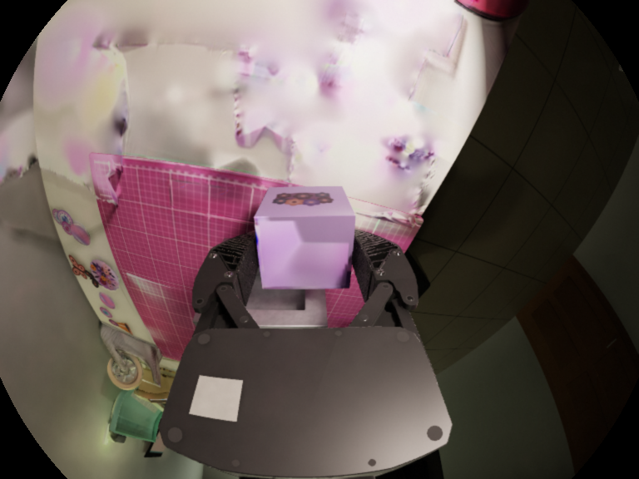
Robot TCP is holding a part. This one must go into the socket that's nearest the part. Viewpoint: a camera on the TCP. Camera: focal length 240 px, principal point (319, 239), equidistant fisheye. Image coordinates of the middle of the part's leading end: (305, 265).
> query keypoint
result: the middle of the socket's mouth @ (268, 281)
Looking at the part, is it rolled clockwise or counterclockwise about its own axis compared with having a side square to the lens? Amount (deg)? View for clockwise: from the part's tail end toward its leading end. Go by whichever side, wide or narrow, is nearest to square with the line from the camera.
clockwise, 1 deg
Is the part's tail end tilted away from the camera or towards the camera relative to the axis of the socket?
away
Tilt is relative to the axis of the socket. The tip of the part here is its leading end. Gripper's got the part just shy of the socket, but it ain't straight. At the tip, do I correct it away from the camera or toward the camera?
Away
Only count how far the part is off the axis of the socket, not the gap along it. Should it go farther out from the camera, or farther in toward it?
Farther out from the camera, 15 mm.
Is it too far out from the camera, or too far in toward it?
Too far in toward the camera, 15 mm.
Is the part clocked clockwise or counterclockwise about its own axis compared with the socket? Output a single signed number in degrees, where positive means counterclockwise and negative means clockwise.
0
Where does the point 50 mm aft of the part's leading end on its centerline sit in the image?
(304, 211)
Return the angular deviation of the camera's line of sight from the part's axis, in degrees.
54 deg
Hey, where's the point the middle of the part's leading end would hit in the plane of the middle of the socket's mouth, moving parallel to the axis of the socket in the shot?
(306, 289)
